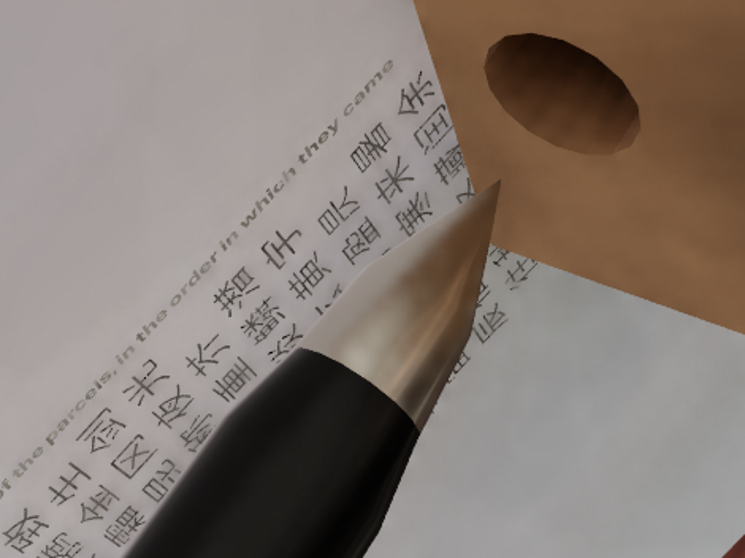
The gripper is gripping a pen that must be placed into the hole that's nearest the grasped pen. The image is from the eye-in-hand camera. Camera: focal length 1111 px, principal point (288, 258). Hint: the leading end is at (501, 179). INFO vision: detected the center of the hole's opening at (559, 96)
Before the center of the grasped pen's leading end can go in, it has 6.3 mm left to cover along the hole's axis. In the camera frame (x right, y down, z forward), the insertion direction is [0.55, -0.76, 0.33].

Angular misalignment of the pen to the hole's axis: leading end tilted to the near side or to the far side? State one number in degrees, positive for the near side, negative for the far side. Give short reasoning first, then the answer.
If it were straight, the pen would be seen about 61° from end-on
It's seen about 63° from end-on
Its back end leans 63 - 61 = 2° to the far side, so its leading end points to the near side
Answer: 2
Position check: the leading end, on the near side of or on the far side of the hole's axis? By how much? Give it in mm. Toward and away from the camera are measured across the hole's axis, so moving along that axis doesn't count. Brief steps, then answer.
Leading end at (501, 179), hole at (559, 96)
Gap along the axis ≈ 6.3 mm
Pushed straight in, it lands at (554, 98)
Its miss has a component of 3.8 px to the far side
Scale that way ≈ 9.94 px/mm
Offset = 3.8 / 9.94 = 0.4 mm
Answer: far side, 0.4 mm
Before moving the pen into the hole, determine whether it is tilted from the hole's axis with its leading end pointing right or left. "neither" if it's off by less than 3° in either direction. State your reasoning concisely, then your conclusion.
Leading end at (501, 179)
20 mm back along its center line: (300, 474)
If it were straight, that would be at (304, 475)
The difference has a component of 4.0 px left
At about 20.08 px/mm, that's 4.0 / 20.08 = 0.2 mm
Its back end leans asin(0.2 / 20) = 1° that way, so its leading end points right
Answer: neither
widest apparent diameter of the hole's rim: 171 px
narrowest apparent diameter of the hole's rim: 97 px
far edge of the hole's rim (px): (534, 135)
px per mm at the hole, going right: 17.6
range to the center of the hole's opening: 6.6 cm
